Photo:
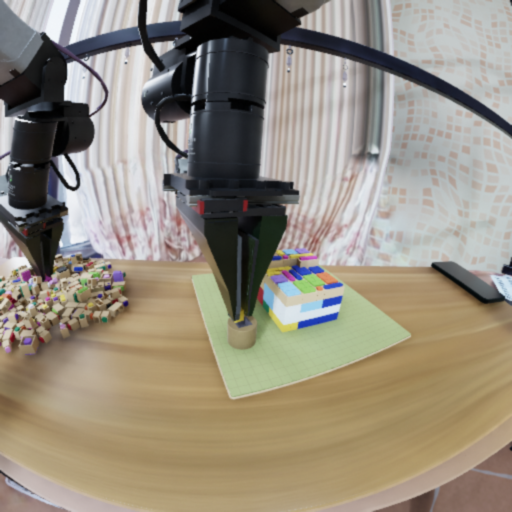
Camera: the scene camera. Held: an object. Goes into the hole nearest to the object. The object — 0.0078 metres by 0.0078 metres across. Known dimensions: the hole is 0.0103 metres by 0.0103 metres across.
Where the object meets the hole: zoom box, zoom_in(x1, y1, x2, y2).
zoom_in(190, 260, 290, 360)
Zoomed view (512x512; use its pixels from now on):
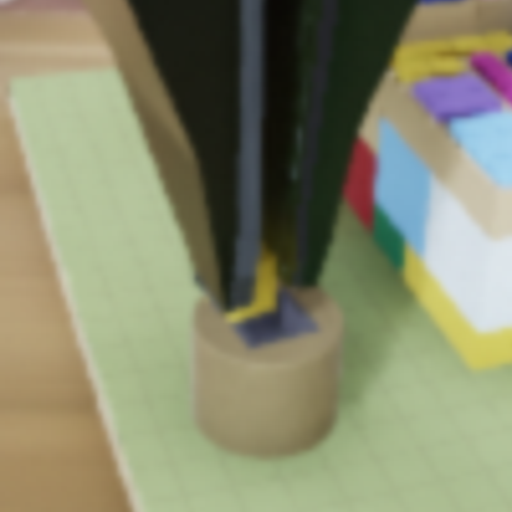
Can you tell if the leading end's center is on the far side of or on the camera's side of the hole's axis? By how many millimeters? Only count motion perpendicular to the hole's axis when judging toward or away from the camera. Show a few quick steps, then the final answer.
Leading end at (240, 302), hole at (268, 317)
Gap along the axis ≈ 6.1 mm
Pushed straight in, it lands at (239, 333)
Its miss has a component of 16.8 px towards the camera
Scale that way ≈ 3.72 px/mm
Offset = 16.8 / 3.72 = 4.5 mm
So: camera's side, 4.5 mm
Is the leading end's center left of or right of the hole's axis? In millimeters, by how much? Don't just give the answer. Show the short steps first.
Leading end at (240, 302), hole at (268, 317)
Gap along the axis ≈ 6.1 mm
Pushed straight in, it lands at (239, 333)
Its miss has a component of 27.9 px left
Scale that way ≈ 6.21 px/mm
Offset = 27.9 / 6.21 = 4.5 mm
So: left, 4.5 mm
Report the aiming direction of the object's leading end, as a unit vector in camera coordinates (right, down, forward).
[-0.06, 0.93, 0.35]
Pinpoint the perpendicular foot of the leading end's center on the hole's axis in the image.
(269, 287)
